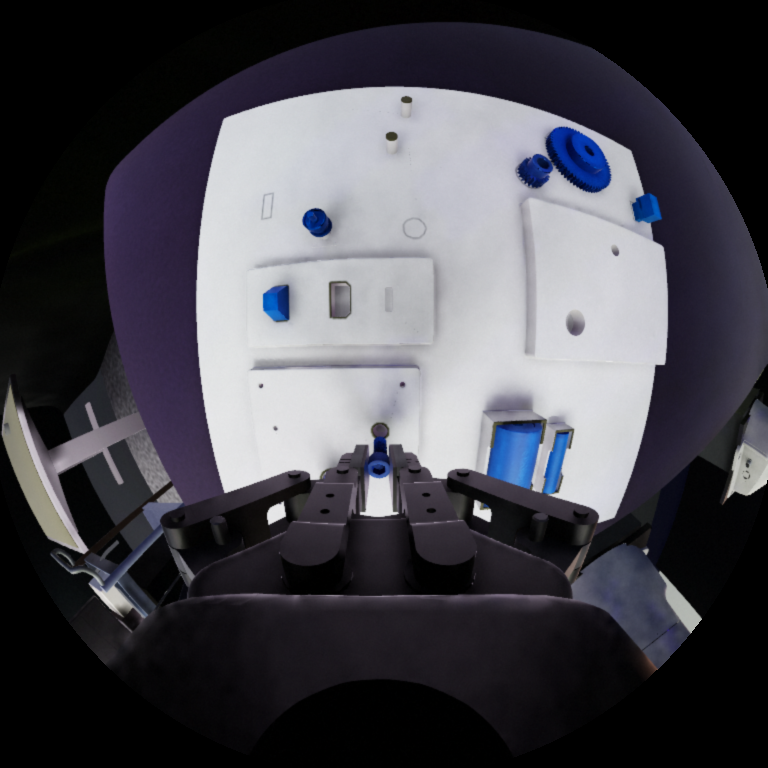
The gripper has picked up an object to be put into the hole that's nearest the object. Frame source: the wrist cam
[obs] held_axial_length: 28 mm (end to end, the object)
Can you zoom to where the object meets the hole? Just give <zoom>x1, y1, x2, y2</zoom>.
<zoom>350, 390, 450, 490</zoom>
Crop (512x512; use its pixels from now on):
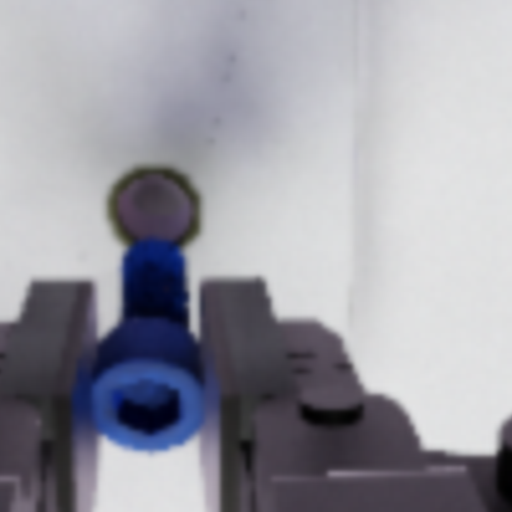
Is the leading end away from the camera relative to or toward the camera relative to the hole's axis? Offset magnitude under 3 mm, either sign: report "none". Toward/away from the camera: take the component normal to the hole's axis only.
Away
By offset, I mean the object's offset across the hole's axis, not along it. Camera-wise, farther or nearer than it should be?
Farther
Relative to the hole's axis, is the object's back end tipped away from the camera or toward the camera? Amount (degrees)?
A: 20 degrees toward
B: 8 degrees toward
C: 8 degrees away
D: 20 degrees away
C
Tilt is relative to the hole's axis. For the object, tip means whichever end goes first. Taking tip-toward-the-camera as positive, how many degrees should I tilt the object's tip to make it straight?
-8 degrees
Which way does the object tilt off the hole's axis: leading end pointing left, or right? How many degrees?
2 degrees left
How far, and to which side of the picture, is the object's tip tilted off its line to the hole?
2° to the left
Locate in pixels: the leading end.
(154, 263)
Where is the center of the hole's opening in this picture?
(155, 212)
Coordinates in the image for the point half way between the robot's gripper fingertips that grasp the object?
(148, 388)
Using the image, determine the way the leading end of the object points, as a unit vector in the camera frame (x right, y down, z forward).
[0.01, -0.34, 0.94]
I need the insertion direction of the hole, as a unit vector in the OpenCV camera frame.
[0.03, -0.21, 0.98]
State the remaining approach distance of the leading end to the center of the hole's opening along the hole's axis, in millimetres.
4 mm
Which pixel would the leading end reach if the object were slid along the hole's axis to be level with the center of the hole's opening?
(155, 250)
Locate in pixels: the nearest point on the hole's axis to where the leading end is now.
(154, 224)
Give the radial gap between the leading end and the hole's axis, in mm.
5
